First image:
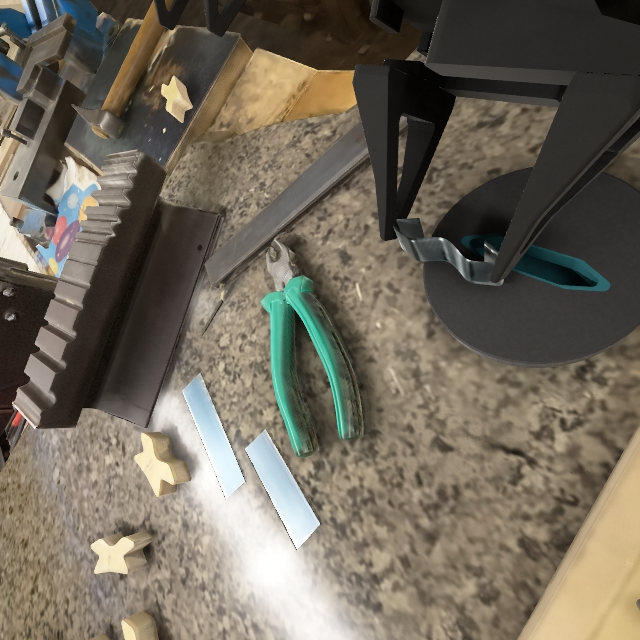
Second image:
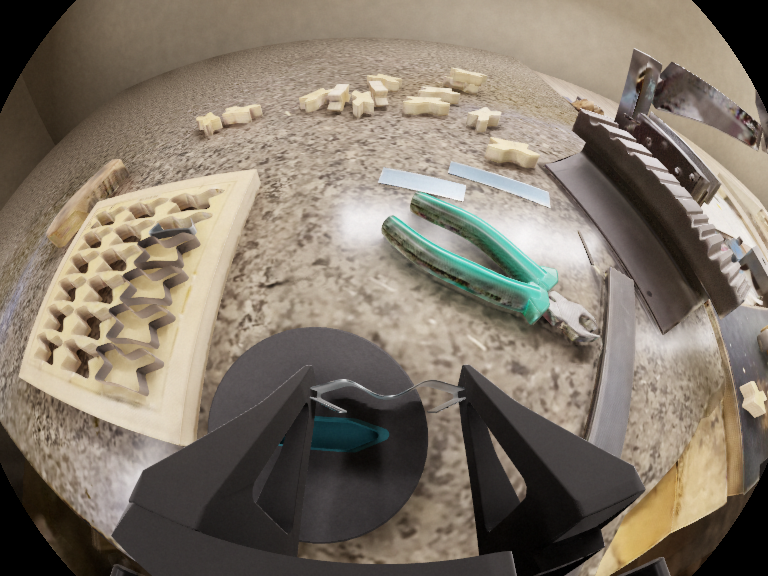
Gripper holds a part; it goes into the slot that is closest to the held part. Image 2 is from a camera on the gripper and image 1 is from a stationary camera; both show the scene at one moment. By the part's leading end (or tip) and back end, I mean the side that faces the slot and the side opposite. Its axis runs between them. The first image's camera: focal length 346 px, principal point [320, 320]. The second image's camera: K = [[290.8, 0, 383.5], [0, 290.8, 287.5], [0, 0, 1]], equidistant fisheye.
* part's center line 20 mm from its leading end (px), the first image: [444, 242]
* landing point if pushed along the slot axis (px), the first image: [449, 263]
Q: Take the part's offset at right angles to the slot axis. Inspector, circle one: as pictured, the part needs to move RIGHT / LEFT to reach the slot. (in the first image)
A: Right
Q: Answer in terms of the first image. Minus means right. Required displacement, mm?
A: -37 mm
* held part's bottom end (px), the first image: [448, 261]
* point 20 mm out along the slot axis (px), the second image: [298, 428]
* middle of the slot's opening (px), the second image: [309, 432]
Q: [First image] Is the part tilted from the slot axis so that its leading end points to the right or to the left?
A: left
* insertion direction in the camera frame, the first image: [0.50, 0.23, 0.84]
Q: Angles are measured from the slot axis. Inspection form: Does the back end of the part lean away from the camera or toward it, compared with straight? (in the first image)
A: The back end leans 5° away from the camera.
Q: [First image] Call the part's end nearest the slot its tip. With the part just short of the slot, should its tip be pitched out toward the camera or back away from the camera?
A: Back away from the camera
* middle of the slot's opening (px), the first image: [528, 259]
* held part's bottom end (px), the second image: [387, 399]
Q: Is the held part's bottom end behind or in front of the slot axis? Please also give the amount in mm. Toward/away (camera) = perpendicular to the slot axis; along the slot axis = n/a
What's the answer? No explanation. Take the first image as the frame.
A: behind, 10 mm
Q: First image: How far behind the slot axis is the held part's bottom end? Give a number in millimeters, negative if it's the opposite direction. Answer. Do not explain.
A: 10
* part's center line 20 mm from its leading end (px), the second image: [387, 397]
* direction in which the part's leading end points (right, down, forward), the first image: [0.40, 0.34, 0.85]
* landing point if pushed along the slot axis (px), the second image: [386, 400]
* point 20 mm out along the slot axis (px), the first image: [528, 243]
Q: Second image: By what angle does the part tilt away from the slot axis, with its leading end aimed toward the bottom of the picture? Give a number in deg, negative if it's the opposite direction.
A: -8
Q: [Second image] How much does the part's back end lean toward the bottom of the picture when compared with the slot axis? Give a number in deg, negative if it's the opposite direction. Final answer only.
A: 8
